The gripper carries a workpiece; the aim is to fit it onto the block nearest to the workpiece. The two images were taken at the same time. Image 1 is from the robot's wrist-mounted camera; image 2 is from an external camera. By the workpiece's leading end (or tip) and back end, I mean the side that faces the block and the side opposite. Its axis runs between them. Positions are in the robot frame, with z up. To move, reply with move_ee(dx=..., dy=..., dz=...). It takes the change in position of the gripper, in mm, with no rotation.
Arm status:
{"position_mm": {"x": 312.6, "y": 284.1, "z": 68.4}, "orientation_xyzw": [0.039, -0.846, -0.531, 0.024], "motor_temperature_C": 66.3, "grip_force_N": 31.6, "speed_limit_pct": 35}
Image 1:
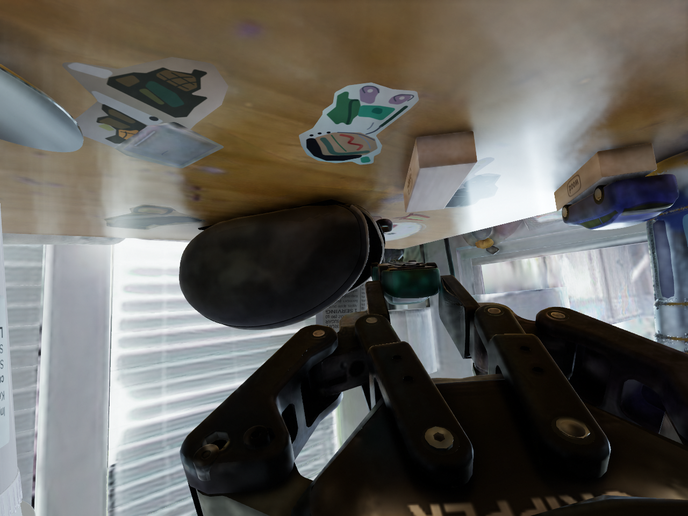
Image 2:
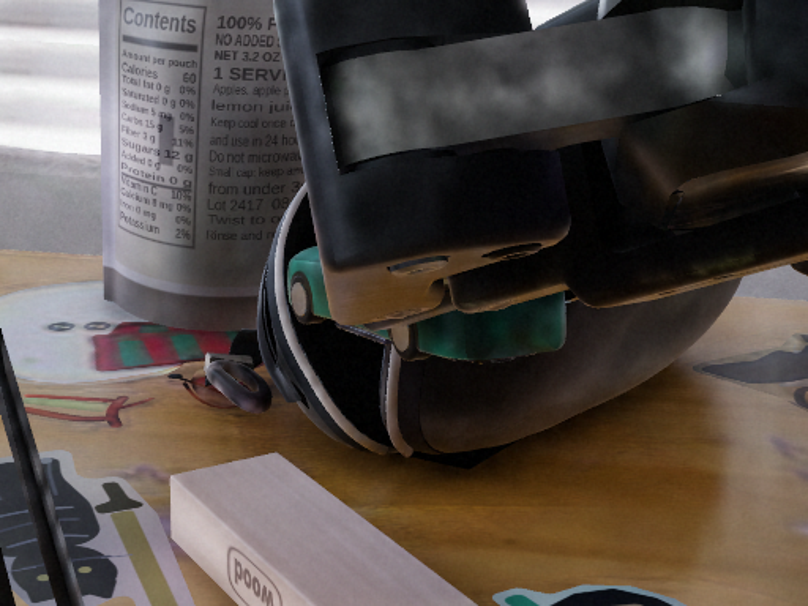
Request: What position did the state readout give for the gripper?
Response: {"x": 312.6, "y": 284.1, "z": 68.4}
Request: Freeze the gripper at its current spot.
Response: move_ee(dx=0.0, dy=0.0, dz=0.0)
